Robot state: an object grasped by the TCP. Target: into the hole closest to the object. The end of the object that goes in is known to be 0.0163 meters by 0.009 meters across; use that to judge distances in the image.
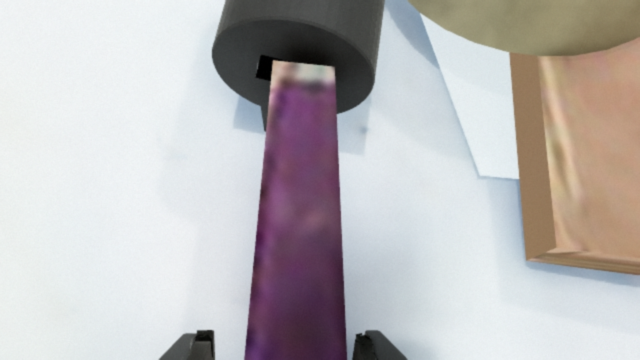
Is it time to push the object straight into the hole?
No. Swing the object's rear end 8° left, pivoting on its leading end. Turn it 7° clockwise, as seen from its rear end. Move the object 2.3 mm left and 4.6 mm to the far side. Then push it straight in.
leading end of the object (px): [303, 73]
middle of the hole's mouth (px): [292, 74]
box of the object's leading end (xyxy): [272, 60, 334, 86]
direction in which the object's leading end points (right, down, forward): [0.01, -0.91, 0.41]
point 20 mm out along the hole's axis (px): [277, 148]
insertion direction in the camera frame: [0.15, -0.91, 0.40]
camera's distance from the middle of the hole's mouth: 13.0 cm
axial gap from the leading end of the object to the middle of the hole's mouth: 2.3 mm
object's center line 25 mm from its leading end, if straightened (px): [284, 172]
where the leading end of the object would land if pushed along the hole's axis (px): [304, 65]
